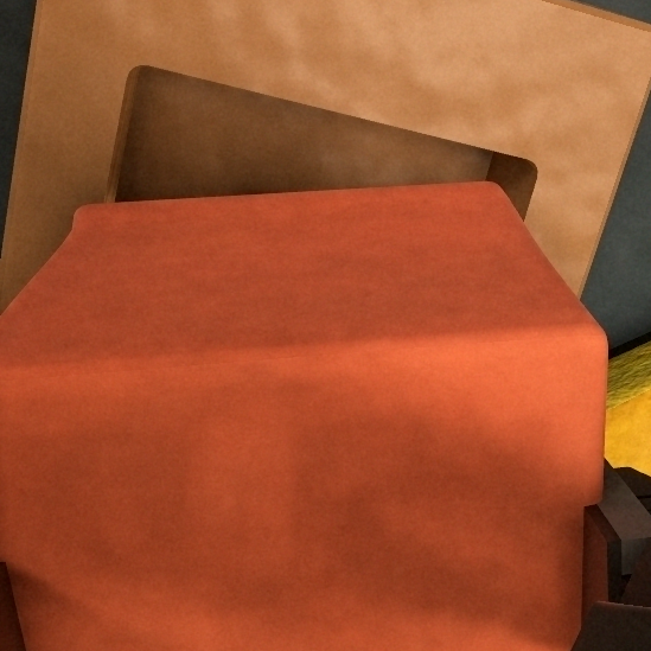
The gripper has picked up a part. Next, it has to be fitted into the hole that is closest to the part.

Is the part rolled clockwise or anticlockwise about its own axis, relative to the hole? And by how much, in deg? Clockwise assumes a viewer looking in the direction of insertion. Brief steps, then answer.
Across its leading end, its midline runs from (108, 395) to (500, 365)
Matched to the hole, that would run from (109, 340) to (492, 416)
So it's rolled about 17° anticlockwise
Answer: 17° anticlockwise

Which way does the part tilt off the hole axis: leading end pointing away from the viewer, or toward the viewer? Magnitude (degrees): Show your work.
If it were straight, the part would be seen about 25° from end-on
It's seen about 25° from end-on
Its rear end leans 25 - 25 = 0°
Answer: 0°

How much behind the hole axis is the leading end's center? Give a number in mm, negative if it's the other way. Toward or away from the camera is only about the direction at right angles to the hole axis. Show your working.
Leading end at (308, 380), hole at (299, 308)
Gap along the axis ≈ 11.1 mm
Pushed straight in, it lands at (305, 355)
Its miss has a component of 46.9 px away from the viewer
Scale that way ≈ 4.95 px/mm
Offset = 46.9 / 4.95 = 9.5 mm
Answer: 9.5

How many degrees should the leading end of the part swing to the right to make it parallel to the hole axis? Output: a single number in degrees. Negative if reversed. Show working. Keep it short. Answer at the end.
Leading end at (308, 380)
50 mm back along its center line: (310, 534)
If it were straight, that would be at (331, 536)
The difference has a component of 20.3 px to the left
At about 7.5 px/mm, that's 20.3 / 7.5 = 2.7 mm
Its rear end leans asin(2.7 / 50) = 3° that way, so its leading end points to the right
Answer: -3

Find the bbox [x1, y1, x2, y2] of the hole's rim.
[59, 60, 543, 506]

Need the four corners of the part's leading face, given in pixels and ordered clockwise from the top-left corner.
(76, 202), (498, 178), (502, 527), (136, 563)

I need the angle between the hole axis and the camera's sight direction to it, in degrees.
21

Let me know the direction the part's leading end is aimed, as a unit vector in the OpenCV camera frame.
[-0.13, -0.37, 0.92]

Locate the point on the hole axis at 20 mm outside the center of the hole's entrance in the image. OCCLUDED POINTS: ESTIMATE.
(305, 351)
